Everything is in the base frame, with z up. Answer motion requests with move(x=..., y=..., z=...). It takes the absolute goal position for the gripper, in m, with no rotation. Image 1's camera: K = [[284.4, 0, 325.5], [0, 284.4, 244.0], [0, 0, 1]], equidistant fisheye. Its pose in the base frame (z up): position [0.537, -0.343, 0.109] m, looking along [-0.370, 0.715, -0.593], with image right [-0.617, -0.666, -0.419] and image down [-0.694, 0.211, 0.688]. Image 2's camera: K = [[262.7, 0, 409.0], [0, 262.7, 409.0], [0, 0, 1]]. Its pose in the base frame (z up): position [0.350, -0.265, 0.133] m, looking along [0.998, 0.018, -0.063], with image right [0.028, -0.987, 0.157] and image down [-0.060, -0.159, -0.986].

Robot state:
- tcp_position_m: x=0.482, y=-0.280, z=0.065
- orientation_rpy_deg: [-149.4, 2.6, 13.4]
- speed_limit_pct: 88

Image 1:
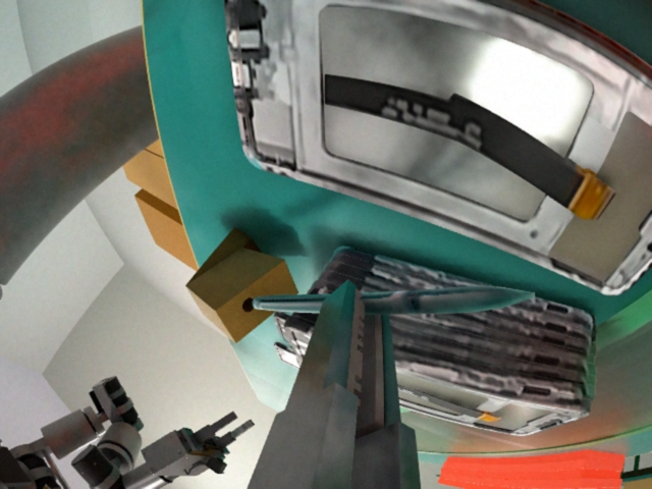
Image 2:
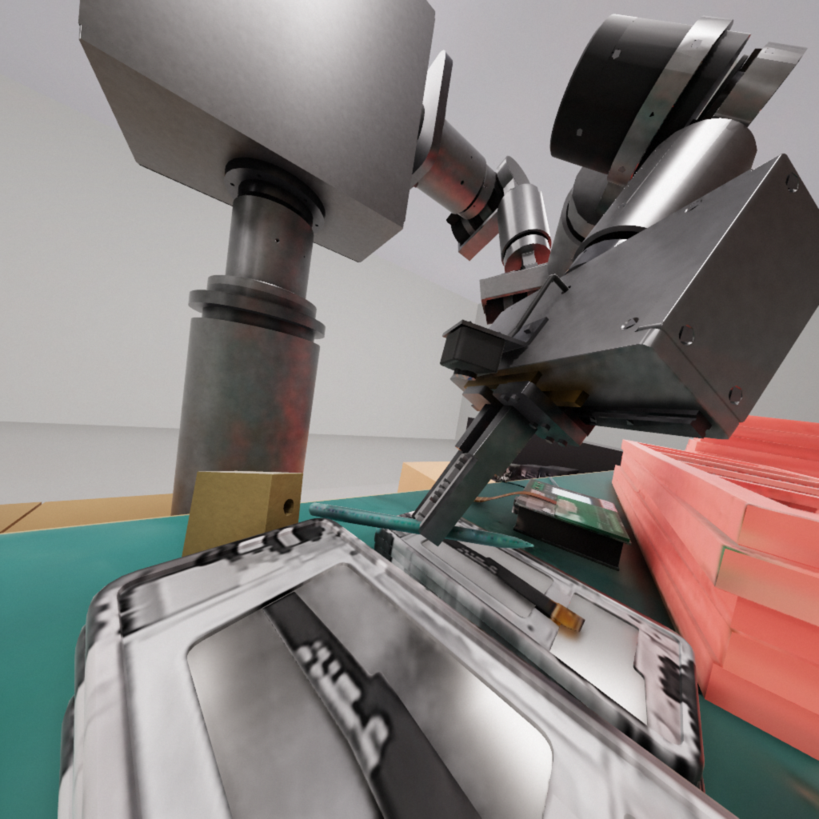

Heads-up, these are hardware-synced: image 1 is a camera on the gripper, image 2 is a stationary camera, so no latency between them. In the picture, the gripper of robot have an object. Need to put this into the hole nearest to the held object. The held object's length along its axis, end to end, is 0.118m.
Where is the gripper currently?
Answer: x=0.482, y=-0.280, z=0.065
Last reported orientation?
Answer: [-149.4, 2.6, 13.4]
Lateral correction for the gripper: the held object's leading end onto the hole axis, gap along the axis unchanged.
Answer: move(x=0.478, y=-0.278, z=0.067)
